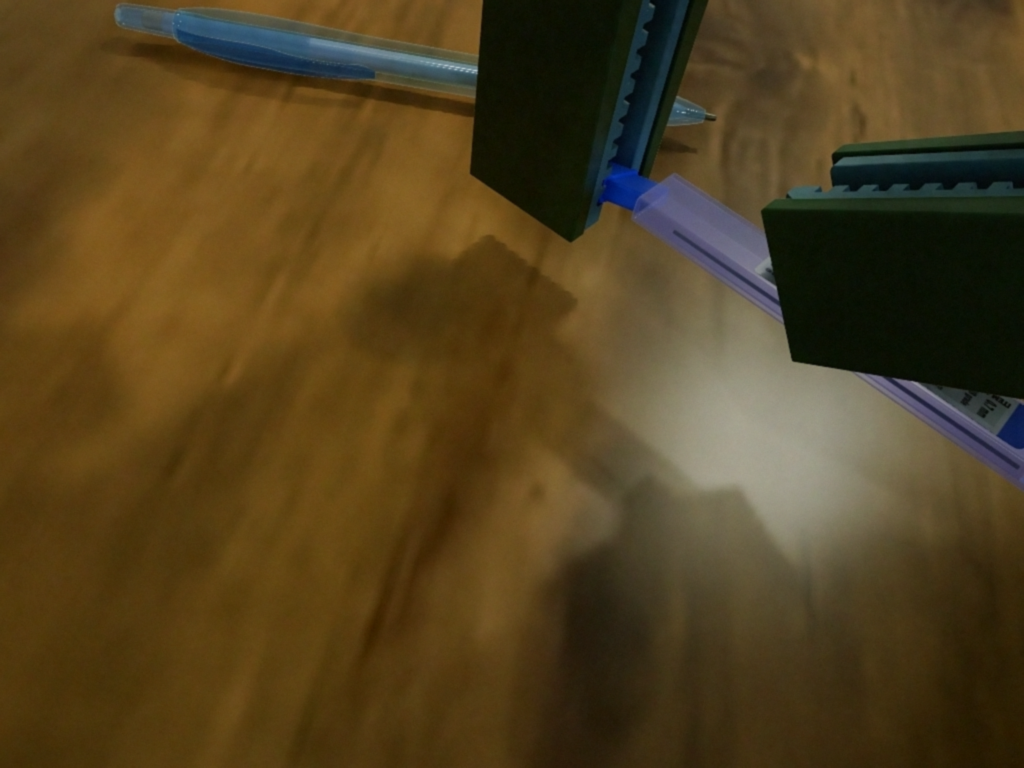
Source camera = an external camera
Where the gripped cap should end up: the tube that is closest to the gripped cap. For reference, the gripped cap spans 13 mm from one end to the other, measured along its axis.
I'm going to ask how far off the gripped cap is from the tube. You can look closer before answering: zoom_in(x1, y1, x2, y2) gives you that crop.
zoom_in(600, 150, 710, 260)
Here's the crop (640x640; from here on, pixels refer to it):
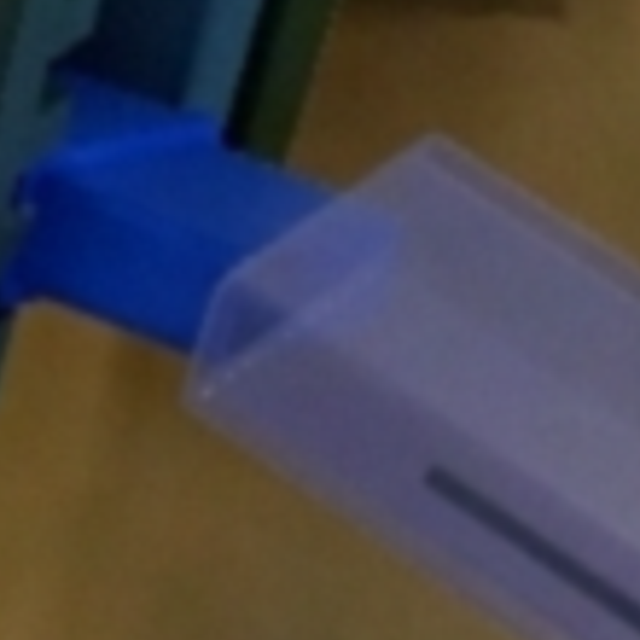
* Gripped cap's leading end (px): (316, 292)
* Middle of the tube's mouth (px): (308, 266)
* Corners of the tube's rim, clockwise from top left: (222, 287), (424, 144), (389, 246), (190, 389)
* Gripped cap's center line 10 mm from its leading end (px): (39, 183)
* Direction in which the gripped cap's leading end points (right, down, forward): [0.75, 0.43, -0.51]
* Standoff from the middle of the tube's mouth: 0.9 mm
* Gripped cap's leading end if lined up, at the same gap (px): (284, 250)
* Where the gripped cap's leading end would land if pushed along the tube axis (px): (339, 308)
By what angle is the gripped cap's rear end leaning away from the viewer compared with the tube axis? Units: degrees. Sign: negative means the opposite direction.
8
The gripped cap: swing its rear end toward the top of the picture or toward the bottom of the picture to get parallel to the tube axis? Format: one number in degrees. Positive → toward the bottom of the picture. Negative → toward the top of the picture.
-11
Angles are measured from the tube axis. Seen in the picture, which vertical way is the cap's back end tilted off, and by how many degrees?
Down, 11°
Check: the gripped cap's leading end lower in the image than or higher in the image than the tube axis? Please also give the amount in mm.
Lower, 0.5 mm
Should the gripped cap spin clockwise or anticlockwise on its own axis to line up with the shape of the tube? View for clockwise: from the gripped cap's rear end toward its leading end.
Clockwise
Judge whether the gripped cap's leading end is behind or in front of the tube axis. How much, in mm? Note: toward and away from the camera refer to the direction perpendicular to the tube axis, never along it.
Behind, 4.2 mm
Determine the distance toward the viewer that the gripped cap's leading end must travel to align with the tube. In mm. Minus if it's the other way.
4.2
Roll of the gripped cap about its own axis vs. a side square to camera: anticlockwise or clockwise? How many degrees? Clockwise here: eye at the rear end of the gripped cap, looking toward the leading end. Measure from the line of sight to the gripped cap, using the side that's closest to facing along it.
Clockwise, 18°
